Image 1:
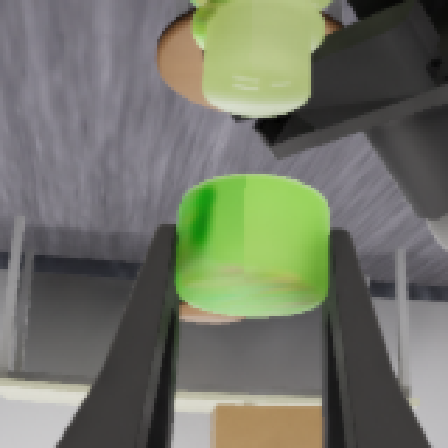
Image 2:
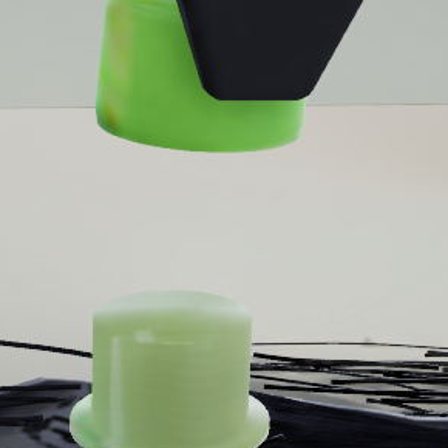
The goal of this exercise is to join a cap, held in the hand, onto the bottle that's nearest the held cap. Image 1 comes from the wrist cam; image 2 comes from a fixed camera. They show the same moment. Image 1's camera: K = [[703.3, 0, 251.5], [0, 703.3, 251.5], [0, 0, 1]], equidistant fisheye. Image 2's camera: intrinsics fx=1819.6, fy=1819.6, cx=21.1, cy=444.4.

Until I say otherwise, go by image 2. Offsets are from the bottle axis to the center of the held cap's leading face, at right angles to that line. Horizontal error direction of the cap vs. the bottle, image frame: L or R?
R
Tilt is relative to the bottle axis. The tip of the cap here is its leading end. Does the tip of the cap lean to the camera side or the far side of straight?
It leans to the camera side, by 2°.
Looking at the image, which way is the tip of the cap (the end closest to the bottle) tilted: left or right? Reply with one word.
left
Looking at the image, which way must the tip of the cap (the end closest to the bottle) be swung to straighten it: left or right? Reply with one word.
right
